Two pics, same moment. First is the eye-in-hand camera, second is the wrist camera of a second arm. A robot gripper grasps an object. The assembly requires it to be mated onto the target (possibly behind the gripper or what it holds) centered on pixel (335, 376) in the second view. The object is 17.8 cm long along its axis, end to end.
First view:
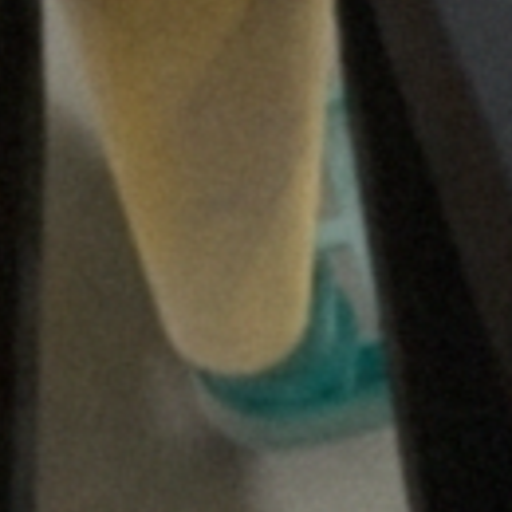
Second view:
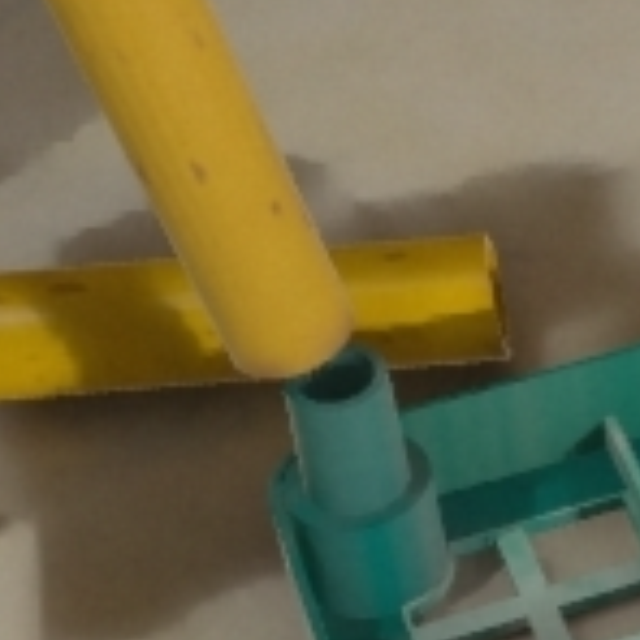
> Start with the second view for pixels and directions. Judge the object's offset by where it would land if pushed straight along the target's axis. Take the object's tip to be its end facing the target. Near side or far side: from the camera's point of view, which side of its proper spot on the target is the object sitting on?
Far side
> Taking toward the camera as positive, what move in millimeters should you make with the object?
6.3 mm
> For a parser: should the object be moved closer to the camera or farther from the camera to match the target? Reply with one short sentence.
It should be moved closer to the camera.
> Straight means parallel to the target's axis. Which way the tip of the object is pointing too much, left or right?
It points too much to the right.
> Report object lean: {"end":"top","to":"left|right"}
{"end":"top","to":"left"}
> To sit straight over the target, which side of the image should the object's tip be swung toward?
Left
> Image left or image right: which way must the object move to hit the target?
Image right
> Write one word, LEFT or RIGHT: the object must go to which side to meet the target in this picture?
RIGHT
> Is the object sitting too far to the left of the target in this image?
Yes
